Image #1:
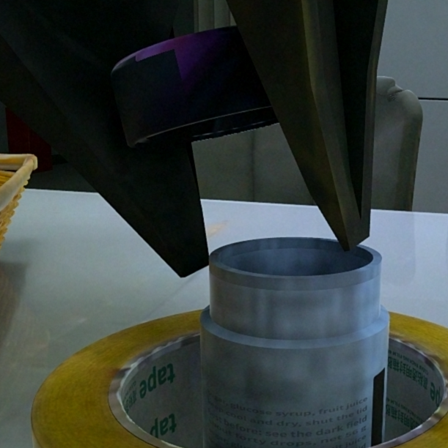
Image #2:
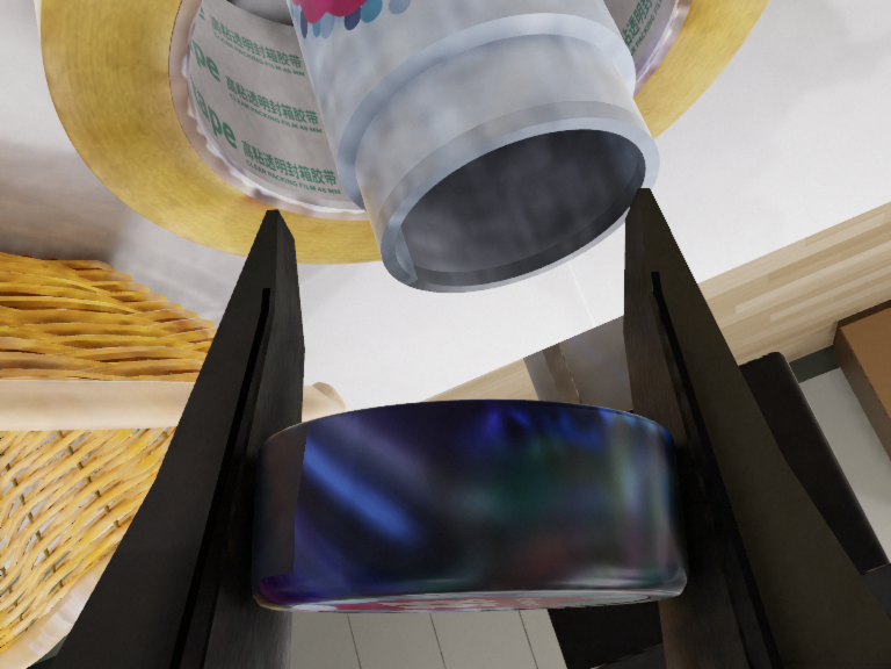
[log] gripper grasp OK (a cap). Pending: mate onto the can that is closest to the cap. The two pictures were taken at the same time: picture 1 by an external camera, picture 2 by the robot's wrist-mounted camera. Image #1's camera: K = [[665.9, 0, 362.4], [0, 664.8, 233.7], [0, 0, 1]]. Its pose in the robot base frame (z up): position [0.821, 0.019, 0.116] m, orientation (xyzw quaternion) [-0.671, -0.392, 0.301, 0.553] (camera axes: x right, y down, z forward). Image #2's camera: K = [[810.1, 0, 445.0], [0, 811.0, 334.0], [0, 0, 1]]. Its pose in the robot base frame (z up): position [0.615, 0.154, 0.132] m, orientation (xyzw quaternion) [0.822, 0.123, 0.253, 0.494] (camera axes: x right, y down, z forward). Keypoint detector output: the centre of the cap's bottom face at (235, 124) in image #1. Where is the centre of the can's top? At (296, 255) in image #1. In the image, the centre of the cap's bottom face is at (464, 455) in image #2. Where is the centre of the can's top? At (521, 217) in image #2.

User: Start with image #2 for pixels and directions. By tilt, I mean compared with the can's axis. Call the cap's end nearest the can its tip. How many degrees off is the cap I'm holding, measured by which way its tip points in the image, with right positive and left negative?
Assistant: 15.9°
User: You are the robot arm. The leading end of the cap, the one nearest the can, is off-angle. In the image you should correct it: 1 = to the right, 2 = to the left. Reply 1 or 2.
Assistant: 2
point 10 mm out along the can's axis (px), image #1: (296, 213)
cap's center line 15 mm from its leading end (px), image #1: (219, 61)
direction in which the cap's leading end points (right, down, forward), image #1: [0.23, 0.97, 0.10]
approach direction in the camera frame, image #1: [-0.03, 0.98, 0.21]
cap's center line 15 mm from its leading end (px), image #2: (469, 583)
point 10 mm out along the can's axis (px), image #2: (546, 279)
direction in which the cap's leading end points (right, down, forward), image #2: [-0.03, -0.93, 0.36]
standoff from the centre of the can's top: 29 mm
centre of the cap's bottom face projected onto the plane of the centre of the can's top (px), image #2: (399, 254)
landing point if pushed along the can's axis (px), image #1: (236, 245)
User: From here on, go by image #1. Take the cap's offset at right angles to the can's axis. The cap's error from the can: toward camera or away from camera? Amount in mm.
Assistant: Away from camera, 10 mm.
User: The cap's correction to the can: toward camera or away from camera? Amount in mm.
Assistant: Toward camera, 10 mm.
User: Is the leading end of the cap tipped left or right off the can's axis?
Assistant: right
